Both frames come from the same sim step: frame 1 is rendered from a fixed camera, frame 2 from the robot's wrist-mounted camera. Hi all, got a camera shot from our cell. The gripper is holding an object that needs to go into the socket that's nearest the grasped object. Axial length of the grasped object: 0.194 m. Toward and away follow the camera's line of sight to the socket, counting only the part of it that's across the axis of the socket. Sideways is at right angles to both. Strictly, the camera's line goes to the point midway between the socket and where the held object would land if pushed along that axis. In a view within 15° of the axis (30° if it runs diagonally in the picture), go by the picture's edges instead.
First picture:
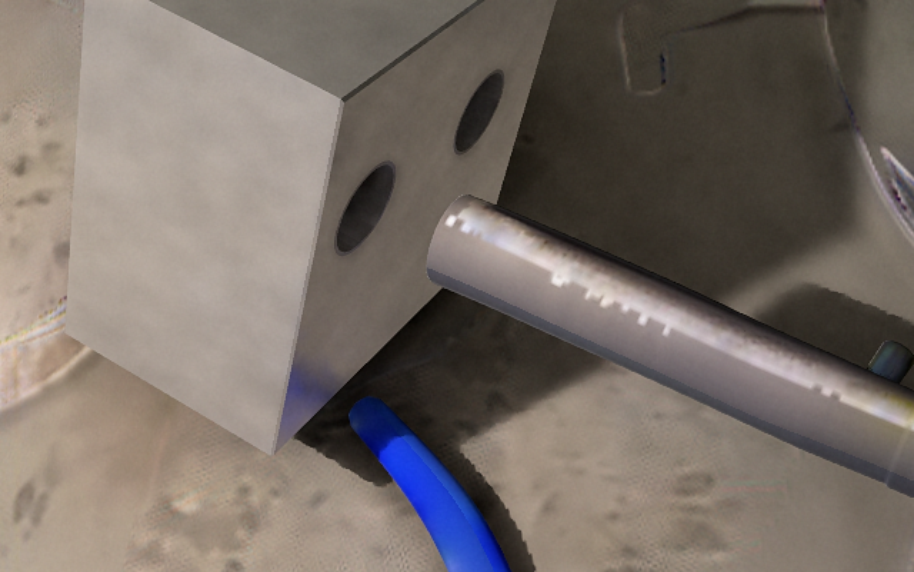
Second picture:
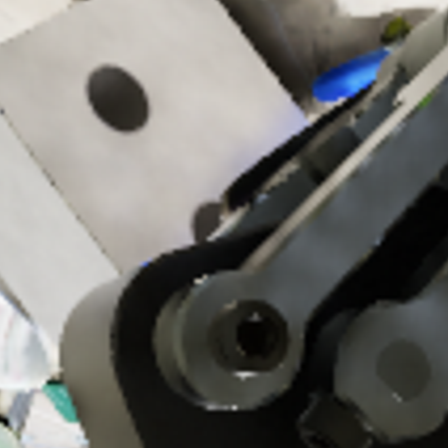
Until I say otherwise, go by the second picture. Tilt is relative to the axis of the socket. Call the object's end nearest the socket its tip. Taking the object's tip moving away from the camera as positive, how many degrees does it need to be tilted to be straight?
-5°

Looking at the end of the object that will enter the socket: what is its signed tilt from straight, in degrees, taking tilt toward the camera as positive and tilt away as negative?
-5°

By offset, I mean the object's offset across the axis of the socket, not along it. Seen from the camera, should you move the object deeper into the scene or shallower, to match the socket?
Deeper

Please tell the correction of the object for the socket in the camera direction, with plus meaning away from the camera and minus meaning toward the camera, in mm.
+2.7 mm

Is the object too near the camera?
Yes
